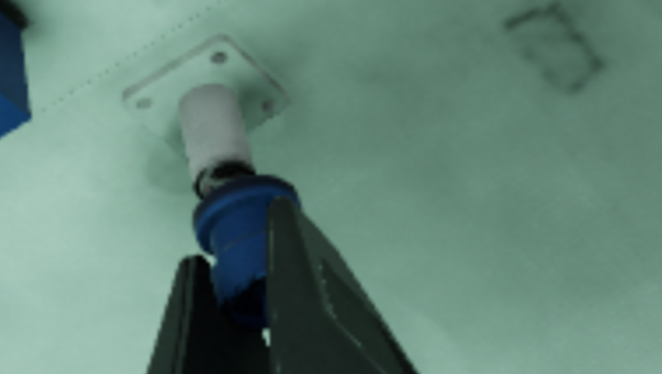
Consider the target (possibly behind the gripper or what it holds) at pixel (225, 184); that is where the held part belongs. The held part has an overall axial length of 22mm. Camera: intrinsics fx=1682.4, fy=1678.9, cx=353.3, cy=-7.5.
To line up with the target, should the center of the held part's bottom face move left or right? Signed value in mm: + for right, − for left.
-2
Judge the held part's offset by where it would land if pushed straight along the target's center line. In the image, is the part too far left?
No
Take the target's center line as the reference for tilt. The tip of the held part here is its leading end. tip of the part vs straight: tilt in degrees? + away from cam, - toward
-4°
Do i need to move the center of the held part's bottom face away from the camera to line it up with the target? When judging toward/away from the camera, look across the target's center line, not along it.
no
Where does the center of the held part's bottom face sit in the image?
(244, 207)
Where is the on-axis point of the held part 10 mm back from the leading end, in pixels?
(263, 269)
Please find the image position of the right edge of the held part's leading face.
(297, 192)
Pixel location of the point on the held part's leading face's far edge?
(251, 238)
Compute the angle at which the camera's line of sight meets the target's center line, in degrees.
50°
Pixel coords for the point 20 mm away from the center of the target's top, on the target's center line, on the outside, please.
(253, 306)
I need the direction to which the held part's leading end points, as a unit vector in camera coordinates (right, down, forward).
[-0.28, -0.70, 0.66]
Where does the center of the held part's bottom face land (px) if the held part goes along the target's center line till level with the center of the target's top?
(240, 189)
